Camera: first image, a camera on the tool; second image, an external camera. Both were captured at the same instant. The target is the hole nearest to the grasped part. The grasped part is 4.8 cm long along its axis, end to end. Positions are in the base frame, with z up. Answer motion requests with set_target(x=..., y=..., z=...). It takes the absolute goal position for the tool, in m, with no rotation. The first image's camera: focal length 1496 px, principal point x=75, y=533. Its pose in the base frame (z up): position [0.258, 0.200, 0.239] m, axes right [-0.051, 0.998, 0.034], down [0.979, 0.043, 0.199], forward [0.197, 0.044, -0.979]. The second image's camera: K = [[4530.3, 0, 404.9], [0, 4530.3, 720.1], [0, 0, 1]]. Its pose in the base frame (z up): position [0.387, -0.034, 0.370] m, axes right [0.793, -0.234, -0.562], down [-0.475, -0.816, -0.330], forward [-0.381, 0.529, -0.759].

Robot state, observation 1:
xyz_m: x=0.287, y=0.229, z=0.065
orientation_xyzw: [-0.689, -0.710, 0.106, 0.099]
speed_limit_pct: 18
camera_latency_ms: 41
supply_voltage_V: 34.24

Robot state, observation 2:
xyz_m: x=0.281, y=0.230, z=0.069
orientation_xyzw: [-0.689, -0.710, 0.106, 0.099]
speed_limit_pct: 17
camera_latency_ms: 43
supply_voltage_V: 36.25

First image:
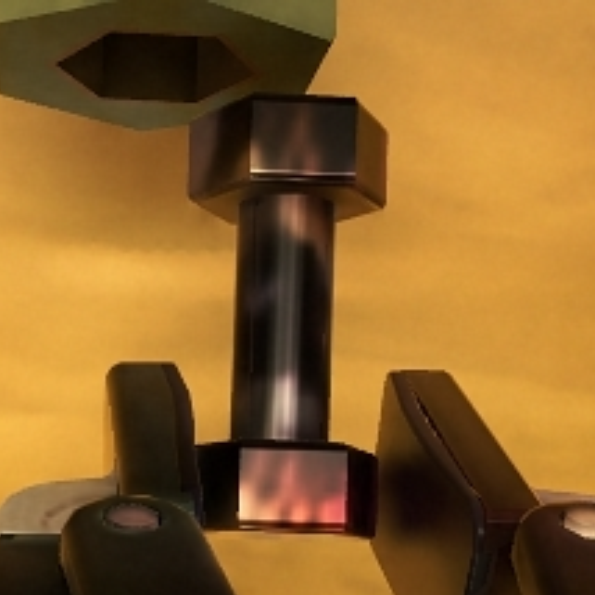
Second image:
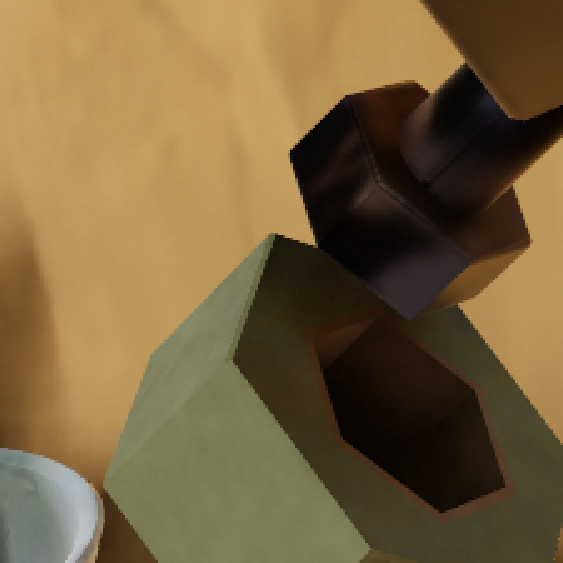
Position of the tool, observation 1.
x=0.287, y=0.229, z=0.065
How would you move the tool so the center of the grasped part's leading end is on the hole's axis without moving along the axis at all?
set_target(x=0.282, y=0.215, z=0.064)
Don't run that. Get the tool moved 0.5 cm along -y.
set_target(x=0.281, y=0.225, z=0.069)
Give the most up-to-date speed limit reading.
17%
